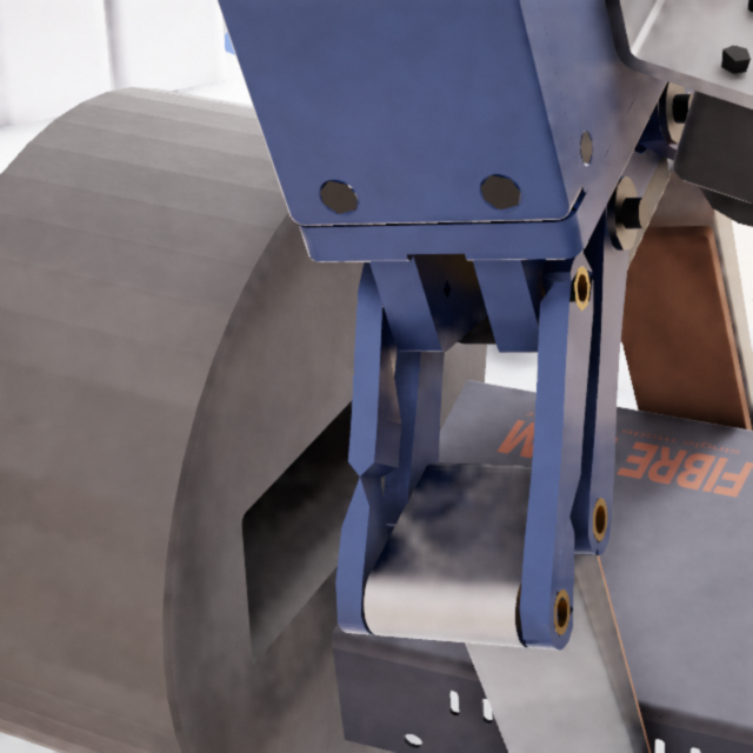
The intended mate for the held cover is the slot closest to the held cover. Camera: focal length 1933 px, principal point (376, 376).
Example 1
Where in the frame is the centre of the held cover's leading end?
(409, 549)
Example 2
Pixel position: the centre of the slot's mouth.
(351, 476)
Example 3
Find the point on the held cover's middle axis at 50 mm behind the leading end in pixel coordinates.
(677, 606)
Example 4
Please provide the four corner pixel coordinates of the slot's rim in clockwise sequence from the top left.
(438, 308), (440, 444), (252, 666), (241, 517)
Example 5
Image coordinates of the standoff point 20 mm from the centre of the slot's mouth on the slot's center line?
(452, 503)
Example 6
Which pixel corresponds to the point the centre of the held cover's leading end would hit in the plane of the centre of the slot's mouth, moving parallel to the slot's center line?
(361, 536)
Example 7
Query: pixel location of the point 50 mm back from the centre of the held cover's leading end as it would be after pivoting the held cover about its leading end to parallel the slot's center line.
(670, 620)
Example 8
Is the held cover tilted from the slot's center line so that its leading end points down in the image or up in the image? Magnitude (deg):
down, 3.1 degrees
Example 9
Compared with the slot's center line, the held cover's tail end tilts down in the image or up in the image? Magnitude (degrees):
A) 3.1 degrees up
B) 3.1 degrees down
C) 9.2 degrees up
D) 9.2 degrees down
A
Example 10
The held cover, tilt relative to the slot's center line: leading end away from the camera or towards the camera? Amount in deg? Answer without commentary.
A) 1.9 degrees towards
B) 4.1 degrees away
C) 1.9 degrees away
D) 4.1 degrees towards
D
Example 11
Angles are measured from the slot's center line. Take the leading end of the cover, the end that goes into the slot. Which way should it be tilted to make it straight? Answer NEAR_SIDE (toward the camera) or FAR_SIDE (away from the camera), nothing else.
FAR_SIDE
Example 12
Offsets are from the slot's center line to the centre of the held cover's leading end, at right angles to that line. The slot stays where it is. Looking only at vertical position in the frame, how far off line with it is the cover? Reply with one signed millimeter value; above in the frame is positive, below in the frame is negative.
-10.0 mm
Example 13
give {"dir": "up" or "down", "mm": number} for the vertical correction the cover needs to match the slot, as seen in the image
{"dir": "up", "mm": 10.0}
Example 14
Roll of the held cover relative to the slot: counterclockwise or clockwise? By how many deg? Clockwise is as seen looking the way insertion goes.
counterclockwise, 8.2 degrees
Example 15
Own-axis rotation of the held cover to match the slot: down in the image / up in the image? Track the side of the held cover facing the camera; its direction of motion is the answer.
up
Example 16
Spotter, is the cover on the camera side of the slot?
No
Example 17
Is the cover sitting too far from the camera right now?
Yes
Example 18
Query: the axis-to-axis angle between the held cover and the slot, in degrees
5.1 degrees
